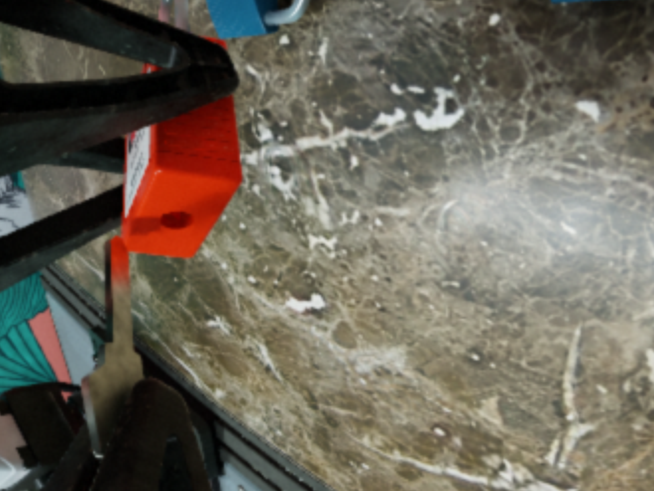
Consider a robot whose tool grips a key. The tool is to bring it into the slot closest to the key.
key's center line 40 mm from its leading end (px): [121, 395]
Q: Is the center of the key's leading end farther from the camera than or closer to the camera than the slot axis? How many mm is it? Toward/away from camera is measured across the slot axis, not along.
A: farther, 6.0 mm
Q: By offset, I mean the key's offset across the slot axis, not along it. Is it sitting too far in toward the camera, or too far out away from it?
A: Too far out away from it
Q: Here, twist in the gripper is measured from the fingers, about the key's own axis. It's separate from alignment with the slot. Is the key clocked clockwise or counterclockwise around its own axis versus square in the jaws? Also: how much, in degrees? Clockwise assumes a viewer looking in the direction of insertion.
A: Hard to tell from this view: somewhere between 22° clockwise and 9° counterclockwise. A closer look or another angle would help.
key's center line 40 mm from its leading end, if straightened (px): [108, 396]
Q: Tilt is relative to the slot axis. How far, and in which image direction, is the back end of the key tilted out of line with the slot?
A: 4° to the right
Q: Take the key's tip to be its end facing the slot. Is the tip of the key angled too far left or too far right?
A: Too far left
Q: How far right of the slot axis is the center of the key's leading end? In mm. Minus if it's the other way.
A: -14.6
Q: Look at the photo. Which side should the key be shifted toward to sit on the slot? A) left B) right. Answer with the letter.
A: B
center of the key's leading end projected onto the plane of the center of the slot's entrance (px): [116, 231]
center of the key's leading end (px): [115, 237]
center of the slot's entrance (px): [176, 220]
